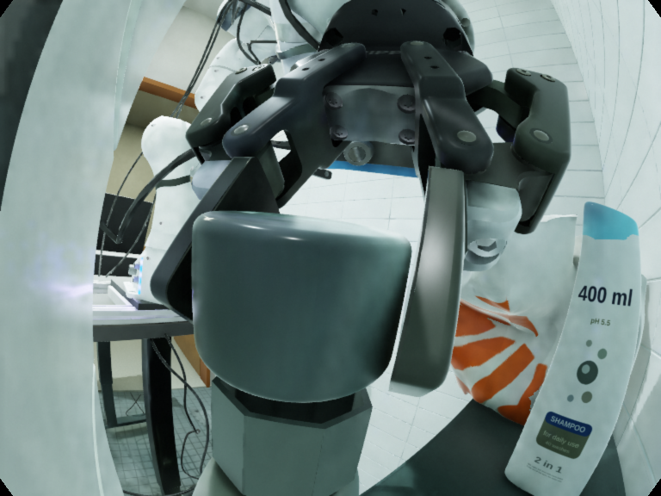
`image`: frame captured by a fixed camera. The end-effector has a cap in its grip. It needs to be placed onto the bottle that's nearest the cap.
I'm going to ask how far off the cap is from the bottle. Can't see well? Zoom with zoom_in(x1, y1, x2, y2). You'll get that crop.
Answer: zoom_in(180, 170, 500, 490)
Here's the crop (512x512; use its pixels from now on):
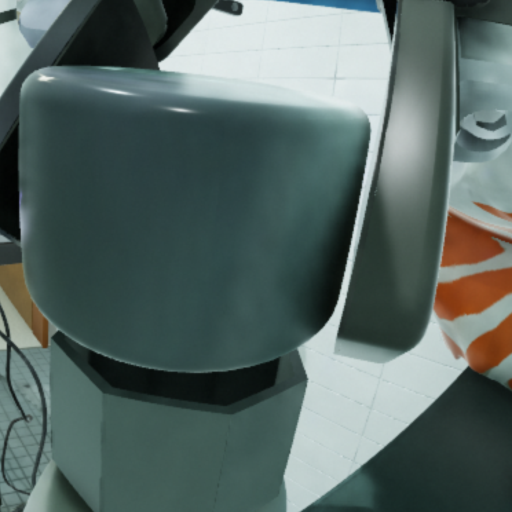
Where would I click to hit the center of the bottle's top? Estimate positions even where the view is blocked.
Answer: [183, 342]
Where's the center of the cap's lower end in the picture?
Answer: [183, 280]
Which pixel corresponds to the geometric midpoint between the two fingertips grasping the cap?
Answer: [153, 305]
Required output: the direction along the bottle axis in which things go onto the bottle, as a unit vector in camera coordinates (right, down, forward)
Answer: [-0.15, 0.99, -0.05]
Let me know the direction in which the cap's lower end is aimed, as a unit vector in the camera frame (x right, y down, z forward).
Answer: [-0.12, 0.98, 0.16]
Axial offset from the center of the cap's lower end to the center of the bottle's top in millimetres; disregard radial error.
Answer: 8 mm
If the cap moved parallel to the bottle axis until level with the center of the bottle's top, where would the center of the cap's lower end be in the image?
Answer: [176, 340]
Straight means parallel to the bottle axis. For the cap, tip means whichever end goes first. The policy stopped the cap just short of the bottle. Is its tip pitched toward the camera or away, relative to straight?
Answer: Its tip is pitched away from the camera.
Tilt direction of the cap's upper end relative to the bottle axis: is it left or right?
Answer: Left
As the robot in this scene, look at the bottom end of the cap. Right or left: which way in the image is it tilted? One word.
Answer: right
